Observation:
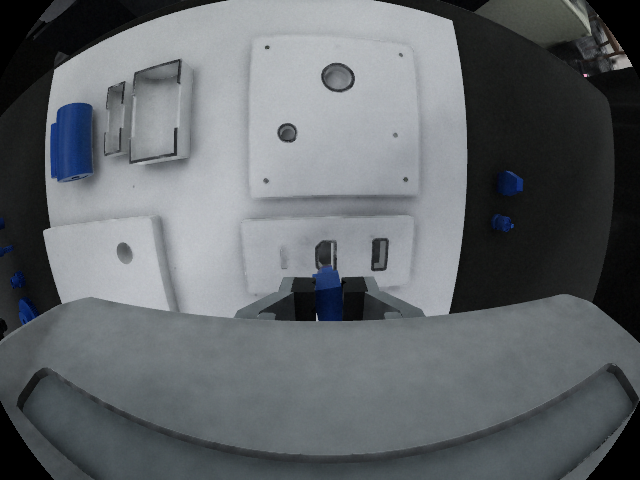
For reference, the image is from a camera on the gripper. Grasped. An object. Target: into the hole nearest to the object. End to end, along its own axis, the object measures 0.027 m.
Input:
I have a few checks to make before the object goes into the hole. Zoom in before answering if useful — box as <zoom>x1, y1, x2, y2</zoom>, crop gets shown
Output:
<zoom>260, 230, 360, 330</zoom>
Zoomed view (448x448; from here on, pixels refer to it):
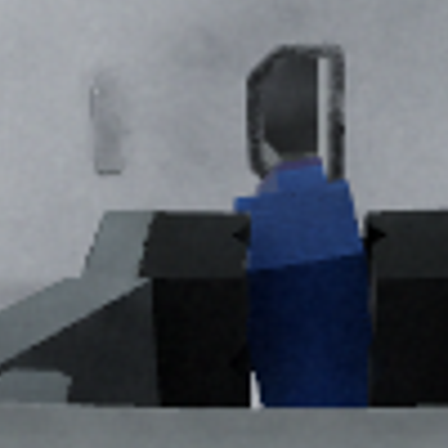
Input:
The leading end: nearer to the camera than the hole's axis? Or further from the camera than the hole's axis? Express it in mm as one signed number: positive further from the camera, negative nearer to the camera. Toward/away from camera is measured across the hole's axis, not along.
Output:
1.1
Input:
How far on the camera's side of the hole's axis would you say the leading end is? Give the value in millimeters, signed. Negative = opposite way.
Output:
-1.1
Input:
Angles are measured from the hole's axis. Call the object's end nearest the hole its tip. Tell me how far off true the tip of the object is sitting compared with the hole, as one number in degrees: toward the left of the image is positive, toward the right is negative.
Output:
-2°
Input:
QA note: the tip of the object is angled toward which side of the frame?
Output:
Right
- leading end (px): [298, 229]
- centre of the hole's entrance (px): [295, 120]
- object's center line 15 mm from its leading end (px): [310, 291]
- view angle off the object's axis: 27 degrees
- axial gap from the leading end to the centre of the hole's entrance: 33.6 mm
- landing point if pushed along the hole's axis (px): [271, 135]
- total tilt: 3 degrees
